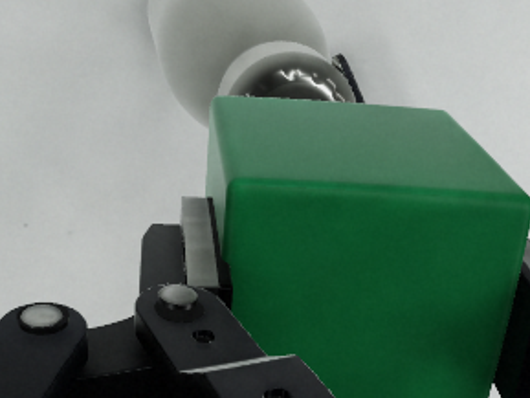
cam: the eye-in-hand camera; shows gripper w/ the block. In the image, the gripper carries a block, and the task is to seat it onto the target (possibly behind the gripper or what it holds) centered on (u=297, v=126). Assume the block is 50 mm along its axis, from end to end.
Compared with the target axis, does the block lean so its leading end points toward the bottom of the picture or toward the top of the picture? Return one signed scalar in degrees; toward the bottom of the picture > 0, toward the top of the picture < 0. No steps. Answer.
-2

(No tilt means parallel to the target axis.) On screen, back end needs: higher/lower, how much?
Higher, 2°

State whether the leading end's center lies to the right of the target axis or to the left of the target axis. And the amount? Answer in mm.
12.9 mm left

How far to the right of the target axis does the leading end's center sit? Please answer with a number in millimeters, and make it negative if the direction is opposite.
-12.9

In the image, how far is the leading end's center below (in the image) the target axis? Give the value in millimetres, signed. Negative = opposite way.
-5.6

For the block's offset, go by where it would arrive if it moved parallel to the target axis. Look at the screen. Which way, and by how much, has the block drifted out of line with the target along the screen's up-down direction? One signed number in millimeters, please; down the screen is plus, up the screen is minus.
-5.6 mm

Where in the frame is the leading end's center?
[320, 213]

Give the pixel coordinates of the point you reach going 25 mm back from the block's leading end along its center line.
[341, 265]

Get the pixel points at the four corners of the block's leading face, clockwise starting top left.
[210, 93], [448, 108], [412, 319], [197, 313]

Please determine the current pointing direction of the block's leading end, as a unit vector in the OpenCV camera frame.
[0.01, -0.50, 0.87]

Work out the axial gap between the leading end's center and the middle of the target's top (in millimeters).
87.1

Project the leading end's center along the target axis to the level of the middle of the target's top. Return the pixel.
[256, 108]
